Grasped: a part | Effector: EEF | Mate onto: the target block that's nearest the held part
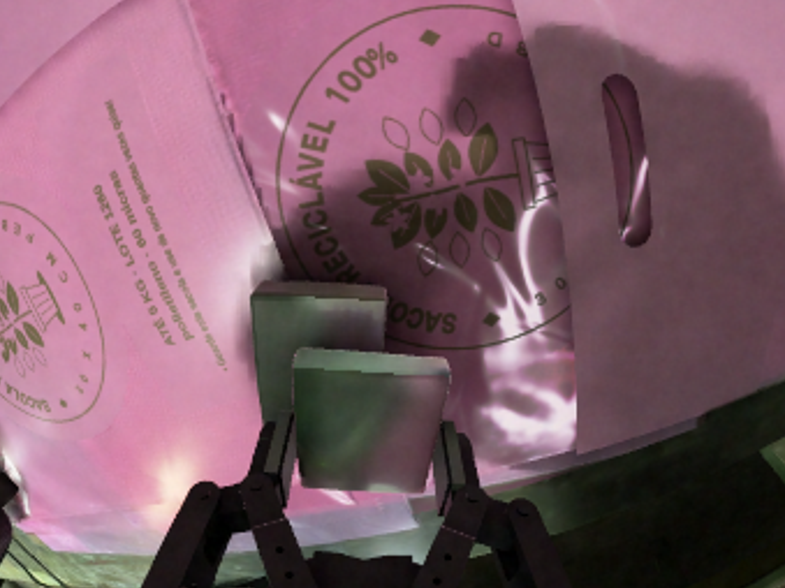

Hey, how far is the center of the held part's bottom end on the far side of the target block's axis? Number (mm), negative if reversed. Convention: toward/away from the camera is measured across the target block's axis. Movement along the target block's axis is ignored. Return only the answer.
11
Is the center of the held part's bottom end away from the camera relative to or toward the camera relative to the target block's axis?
Away
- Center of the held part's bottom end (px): [367, 418]
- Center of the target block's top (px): [316, 382]
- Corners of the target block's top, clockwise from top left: [247, 293], [387, 300], [375, 454], [264, 446]
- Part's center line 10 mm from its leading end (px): [366, 434]
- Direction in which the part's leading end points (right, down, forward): [-0.03, -0.58, 0.81]
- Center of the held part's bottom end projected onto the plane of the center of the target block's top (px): [367, 411]
